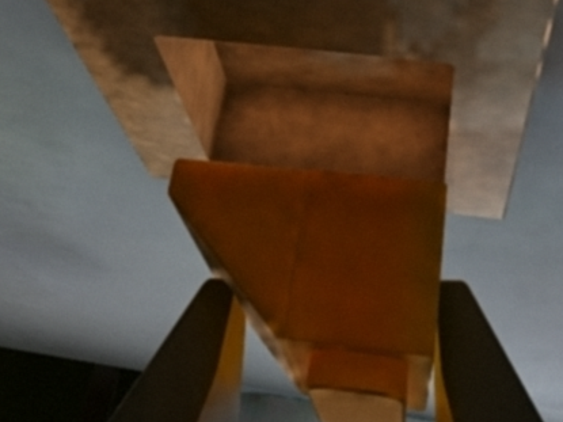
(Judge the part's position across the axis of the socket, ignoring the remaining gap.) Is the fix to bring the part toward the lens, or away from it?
Toward the lens, 3.0 mm.
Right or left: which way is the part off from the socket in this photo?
It's off to the right.
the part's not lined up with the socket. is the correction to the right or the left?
to the left
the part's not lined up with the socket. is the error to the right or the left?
to the right
